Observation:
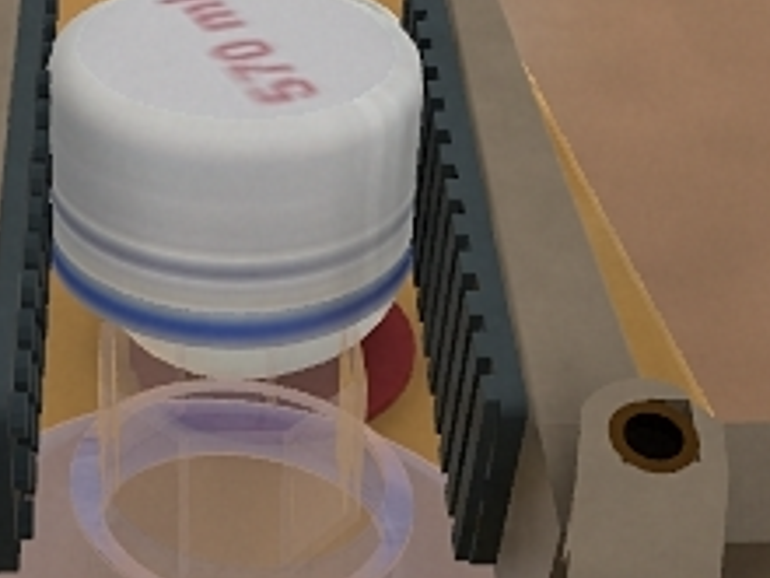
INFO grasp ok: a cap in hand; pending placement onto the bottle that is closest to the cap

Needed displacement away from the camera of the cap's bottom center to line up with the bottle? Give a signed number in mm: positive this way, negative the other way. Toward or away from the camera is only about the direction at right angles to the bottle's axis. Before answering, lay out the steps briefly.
Bottom at [231, 245], bottle at [229, 353]
Gap along the axis ≈ 16.6 mm
Pushed straight on, it lands at [230, 385]
Its miss has a component of 31.7 px closer to the camera
Scale that way ≈ 6.39 px/mm
Offset = 31.7 / 6.39 = 5.0 mm
=> 5.0
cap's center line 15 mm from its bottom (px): [235, 103]
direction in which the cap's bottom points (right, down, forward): [-0.04, 0.89, 0.45]
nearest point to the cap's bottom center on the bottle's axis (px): [231, 215]
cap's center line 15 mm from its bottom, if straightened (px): [233, 106]
